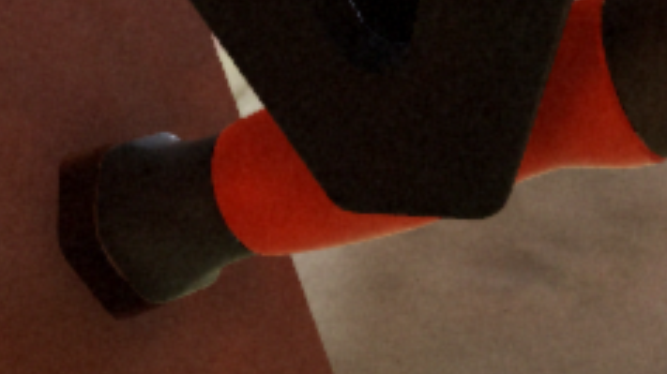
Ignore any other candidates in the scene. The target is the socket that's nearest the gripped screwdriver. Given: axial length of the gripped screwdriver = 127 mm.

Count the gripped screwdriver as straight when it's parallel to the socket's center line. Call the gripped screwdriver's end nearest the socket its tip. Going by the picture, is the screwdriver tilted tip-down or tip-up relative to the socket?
tip-up
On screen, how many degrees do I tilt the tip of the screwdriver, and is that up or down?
3°, down
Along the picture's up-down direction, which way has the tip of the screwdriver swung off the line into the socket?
Upward
